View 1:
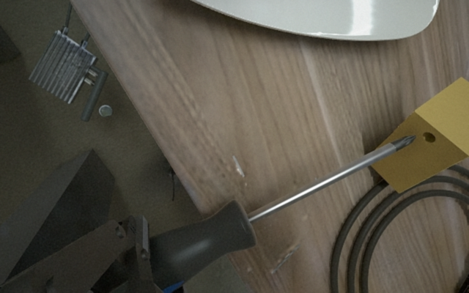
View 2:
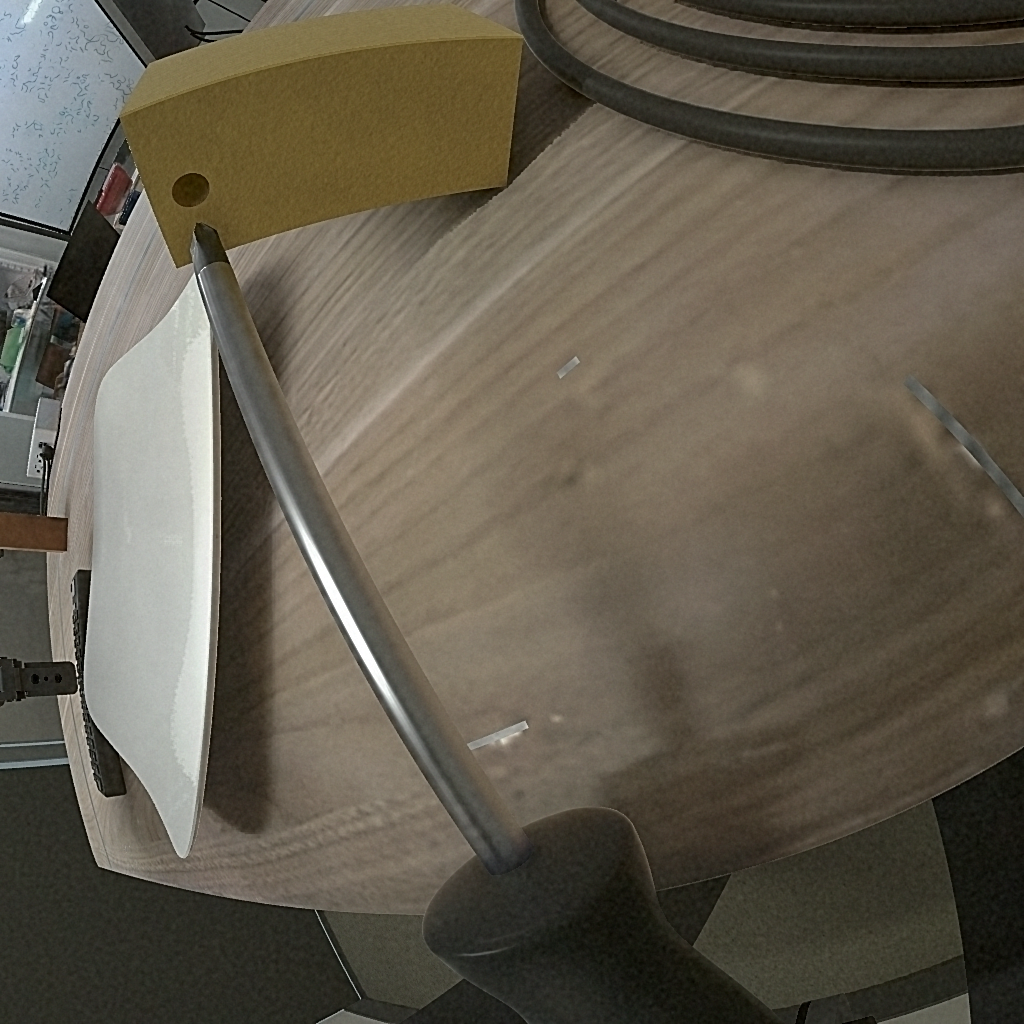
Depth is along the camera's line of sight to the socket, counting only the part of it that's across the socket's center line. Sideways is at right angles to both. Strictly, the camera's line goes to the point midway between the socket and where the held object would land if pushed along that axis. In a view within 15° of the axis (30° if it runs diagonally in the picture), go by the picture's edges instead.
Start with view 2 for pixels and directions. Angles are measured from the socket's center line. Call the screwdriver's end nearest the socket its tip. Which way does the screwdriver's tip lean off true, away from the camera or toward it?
Toward
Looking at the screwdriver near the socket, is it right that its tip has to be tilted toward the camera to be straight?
No
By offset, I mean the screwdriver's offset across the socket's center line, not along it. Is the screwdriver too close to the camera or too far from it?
Too far
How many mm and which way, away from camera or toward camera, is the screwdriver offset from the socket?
5 mm away from the camera.
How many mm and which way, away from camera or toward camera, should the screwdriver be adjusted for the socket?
5 mm toward the camera.
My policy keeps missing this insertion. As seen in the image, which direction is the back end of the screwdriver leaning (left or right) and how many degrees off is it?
Right, 12 degrees
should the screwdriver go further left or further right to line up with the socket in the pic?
further left
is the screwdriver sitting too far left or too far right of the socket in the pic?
too far right
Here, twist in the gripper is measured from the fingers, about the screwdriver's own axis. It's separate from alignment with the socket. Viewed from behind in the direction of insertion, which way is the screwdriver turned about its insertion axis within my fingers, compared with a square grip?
Anticlockwise
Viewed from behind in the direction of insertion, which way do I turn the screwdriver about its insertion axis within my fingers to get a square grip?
Clockwise
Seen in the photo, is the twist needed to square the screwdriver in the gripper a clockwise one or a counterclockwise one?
It's a clockwise twist.
